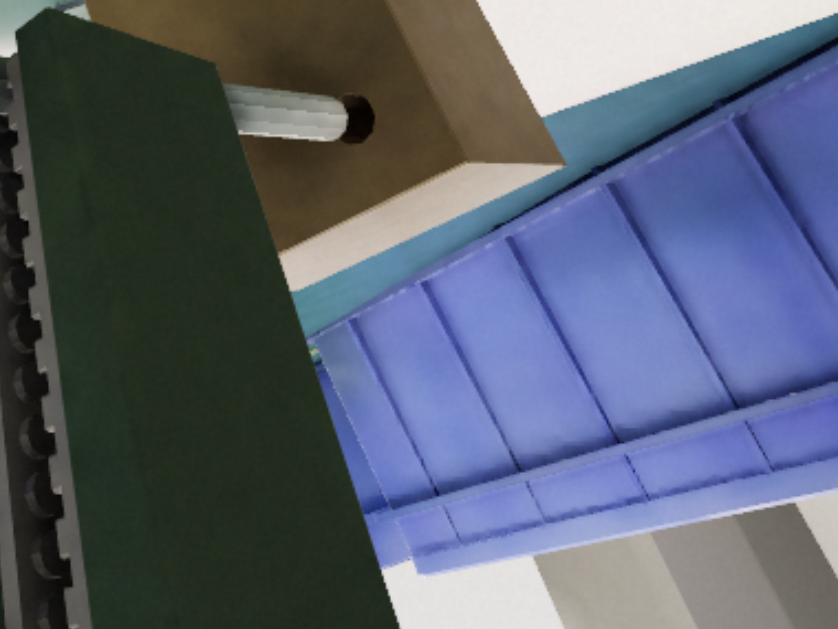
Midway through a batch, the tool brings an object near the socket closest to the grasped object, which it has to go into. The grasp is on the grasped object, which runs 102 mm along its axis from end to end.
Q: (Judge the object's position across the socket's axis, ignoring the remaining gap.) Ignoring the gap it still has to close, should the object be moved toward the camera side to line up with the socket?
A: Yes

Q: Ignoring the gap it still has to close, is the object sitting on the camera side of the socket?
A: No

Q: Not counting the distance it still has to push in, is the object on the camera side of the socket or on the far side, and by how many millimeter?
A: On the far side, 2.2 mm.

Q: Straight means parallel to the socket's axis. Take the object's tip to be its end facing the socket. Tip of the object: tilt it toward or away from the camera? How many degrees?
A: Away, 2°

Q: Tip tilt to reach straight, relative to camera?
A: 2° away from the camera.

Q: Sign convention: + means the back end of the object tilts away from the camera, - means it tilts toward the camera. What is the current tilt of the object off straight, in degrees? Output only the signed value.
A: +2
